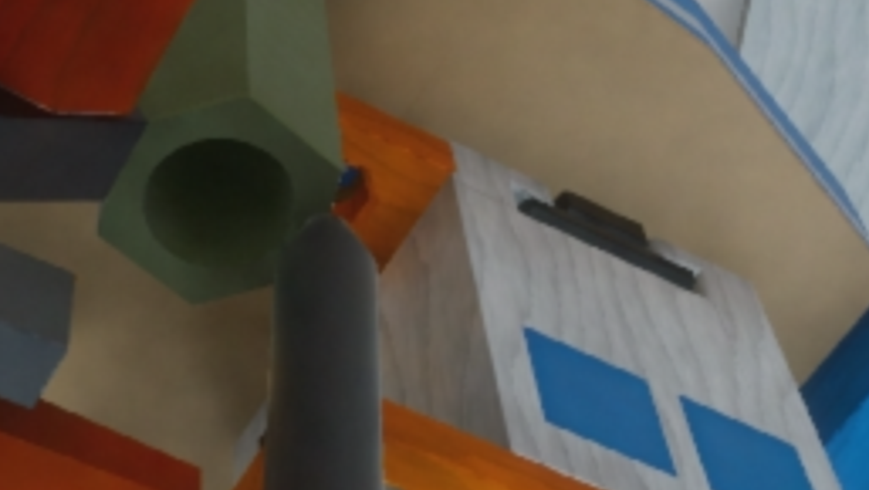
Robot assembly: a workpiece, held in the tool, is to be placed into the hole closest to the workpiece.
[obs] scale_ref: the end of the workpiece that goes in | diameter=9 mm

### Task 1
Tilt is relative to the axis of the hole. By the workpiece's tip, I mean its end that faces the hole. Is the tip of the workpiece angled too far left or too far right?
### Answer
Too far right

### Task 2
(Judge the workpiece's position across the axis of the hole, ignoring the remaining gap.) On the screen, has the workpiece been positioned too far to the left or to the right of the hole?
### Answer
It has been positioned too far to the right.

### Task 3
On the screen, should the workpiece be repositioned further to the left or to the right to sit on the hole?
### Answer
It should be repositioned further to the left.

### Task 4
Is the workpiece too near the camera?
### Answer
No
